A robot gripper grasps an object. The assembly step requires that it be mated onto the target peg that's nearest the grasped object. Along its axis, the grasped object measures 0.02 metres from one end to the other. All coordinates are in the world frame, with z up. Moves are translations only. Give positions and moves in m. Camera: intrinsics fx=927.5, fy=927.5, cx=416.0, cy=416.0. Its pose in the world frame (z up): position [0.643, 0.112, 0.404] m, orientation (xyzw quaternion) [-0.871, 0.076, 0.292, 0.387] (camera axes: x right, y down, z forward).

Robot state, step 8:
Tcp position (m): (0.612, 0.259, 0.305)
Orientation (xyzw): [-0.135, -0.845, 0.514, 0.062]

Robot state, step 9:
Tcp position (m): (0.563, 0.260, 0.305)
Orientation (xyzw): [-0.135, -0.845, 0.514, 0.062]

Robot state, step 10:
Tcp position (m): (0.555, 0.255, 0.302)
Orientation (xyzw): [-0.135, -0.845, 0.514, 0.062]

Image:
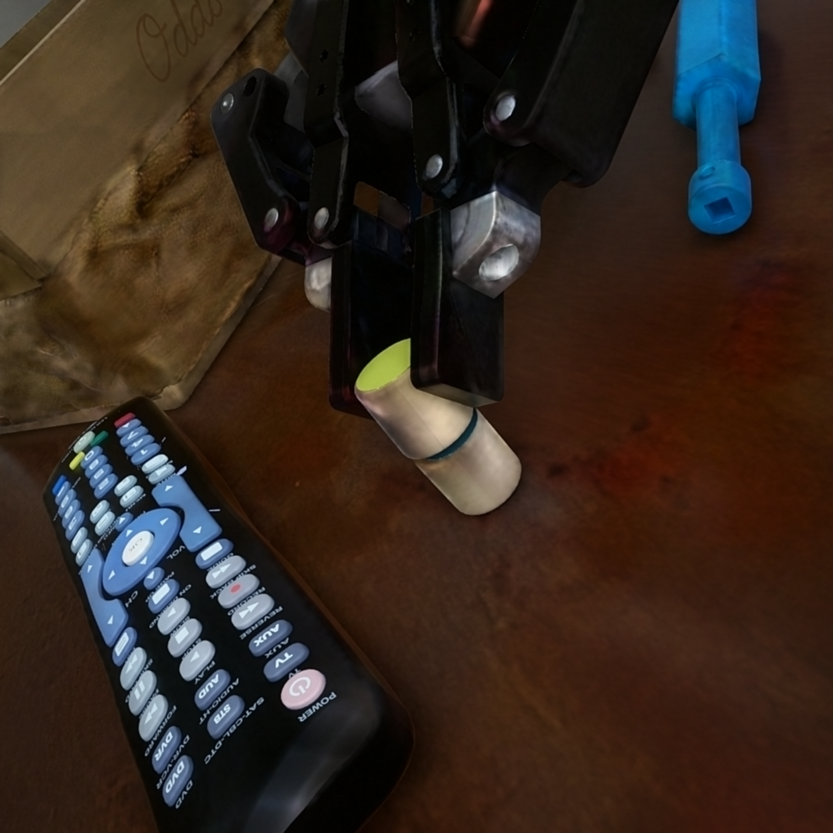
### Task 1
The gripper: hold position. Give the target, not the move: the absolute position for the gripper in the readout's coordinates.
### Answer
(0.555, 0.255, 0.302)

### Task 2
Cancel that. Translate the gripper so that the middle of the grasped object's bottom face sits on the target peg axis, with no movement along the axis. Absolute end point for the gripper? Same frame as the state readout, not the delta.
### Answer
(0.555, 0.256, 0.302)
